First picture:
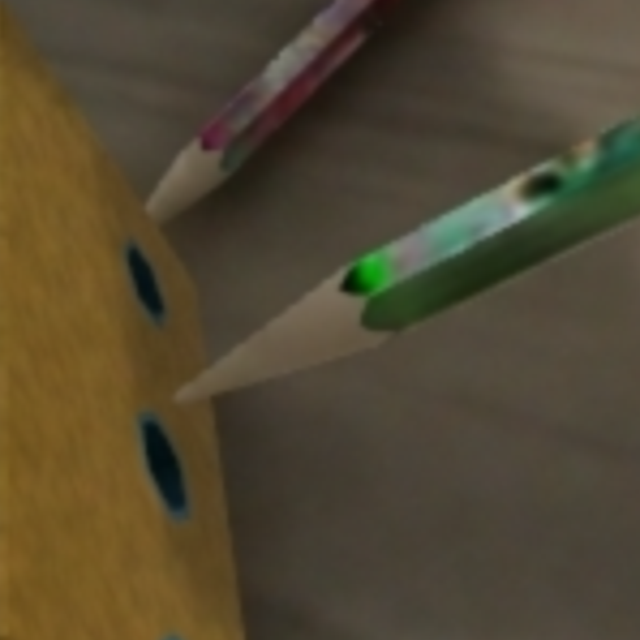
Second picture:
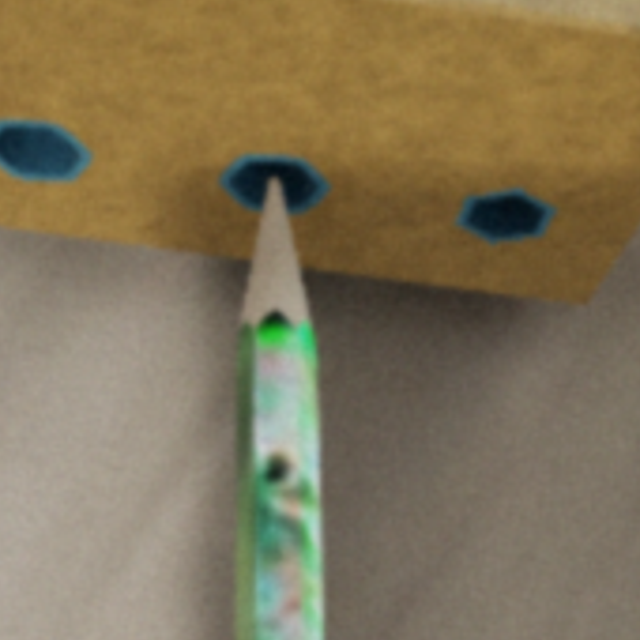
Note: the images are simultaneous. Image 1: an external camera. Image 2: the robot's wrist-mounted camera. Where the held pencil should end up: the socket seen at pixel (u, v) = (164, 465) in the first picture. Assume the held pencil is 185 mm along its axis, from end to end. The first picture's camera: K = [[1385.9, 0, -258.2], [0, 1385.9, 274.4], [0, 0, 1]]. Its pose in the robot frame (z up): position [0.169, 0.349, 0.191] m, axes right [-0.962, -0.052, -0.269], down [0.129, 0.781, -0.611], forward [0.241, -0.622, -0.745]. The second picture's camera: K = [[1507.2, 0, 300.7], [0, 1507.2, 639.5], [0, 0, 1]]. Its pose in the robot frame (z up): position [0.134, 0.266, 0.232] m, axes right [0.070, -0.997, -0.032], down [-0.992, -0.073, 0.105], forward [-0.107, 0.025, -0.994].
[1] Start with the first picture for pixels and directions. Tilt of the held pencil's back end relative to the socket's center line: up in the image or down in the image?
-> Up

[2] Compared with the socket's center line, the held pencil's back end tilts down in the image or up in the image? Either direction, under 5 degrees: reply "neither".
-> Up

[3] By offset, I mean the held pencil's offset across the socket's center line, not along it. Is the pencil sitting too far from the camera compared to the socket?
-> No

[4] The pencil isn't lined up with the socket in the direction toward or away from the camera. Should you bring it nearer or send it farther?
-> Farther

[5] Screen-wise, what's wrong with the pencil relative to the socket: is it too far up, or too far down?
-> It's too far up on the screen.

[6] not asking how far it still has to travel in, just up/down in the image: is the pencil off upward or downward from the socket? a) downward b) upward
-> b

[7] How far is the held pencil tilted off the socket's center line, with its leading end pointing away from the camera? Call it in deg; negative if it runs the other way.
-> 4

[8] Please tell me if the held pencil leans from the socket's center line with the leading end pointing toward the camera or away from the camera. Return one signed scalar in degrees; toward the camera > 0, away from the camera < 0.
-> -4
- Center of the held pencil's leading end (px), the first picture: [176, 400]
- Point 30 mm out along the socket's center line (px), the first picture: [491, 372]
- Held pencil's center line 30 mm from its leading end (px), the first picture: [497, 238]
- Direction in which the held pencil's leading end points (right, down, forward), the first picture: [-0.71, 0.48, 0.52]
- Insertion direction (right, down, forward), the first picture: [-0.80, 0.34, 0.49]
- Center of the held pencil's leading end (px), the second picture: [274, 180]
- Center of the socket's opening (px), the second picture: [274, 184]
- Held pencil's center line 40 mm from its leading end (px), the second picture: [278, 538]
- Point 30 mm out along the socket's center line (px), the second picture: [250, 446]
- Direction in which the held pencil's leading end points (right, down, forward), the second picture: [-0.02, -0.92, 0.40]
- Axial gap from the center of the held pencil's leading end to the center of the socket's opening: 5.3 mm
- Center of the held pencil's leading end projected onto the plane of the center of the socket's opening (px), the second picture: [278, 134]
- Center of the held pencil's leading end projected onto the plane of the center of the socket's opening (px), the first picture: [122, 416]

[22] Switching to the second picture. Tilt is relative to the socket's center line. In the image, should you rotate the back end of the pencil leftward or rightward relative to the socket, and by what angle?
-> Leftward, 5°
